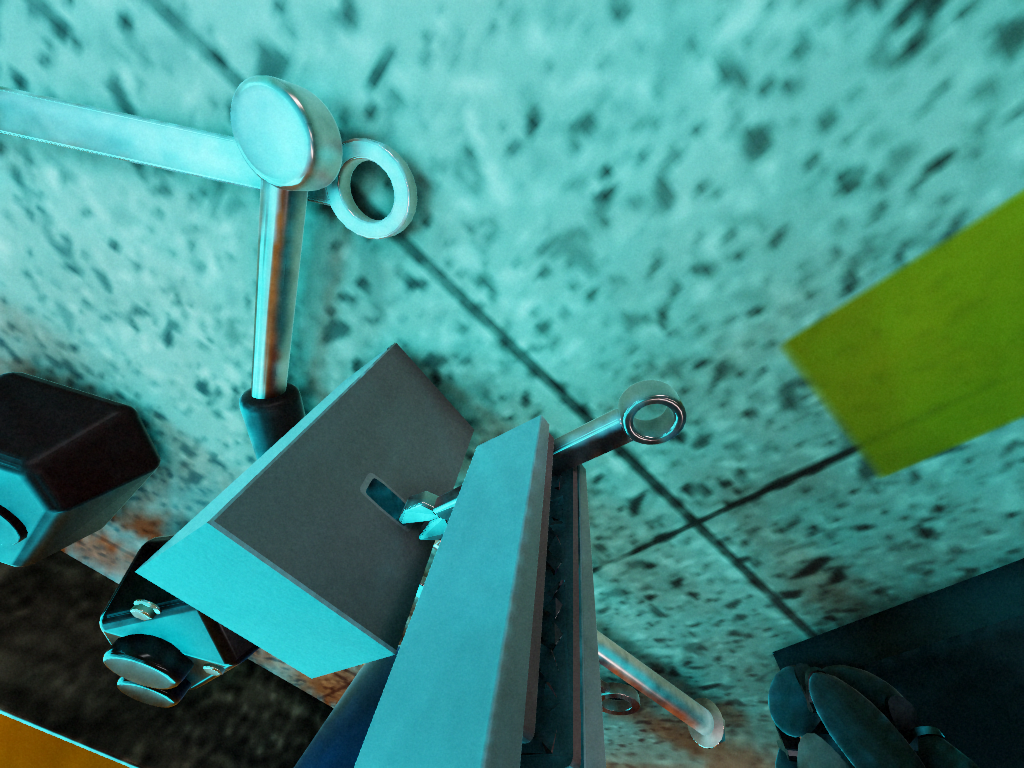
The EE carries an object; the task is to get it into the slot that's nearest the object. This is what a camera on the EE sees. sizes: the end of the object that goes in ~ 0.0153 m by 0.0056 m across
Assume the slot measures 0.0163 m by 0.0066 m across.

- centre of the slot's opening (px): [389, 502]
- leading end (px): [412, 524]
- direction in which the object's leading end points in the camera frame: [-0.80, 0.47, 0.37]
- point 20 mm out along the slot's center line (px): [440, 475]
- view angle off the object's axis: 46 degrees
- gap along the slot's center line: 1 mm
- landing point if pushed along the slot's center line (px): [409, 526]
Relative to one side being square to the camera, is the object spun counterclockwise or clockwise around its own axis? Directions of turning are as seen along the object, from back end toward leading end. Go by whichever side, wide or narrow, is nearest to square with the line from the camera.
counterclockwise
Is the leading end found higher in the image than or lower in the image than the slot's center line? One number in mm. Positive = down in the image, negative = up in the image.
+9
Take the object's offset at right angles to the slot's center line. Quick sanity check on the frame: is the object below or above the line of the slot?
Below
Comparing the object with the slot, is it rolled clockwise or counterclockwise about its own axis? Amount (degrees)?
1 degree counterclockwise
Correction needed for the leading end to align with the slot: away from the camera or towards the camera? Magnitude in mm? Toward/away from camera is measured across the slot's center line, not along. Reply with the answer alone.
3 mm towards
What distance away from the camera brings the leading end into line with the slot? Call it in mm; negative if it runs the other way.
-3
